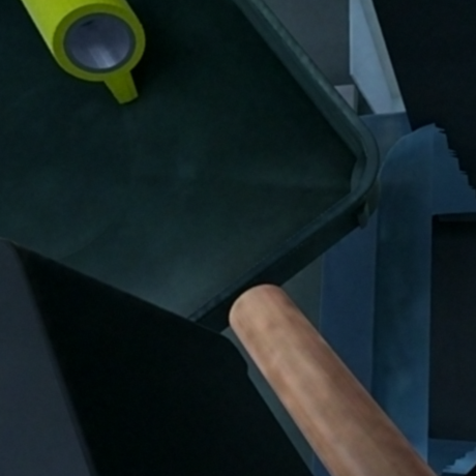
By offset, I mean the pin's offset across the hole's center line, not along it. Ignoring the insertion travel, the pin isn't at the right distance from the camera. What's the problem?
It's too far from the camera.
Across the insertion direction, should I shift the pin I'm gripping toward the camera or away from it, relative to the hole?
I should shift it toward the camera.
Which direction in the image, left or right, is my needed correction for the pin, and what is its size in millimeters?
Right, 1.9 mm
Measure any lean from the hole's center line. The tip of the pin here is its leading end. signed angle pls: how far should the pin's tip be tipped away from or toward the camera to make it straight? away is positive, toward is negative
-20°
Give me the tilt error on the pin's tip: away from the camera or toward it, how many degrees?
Away from the camera, 20°
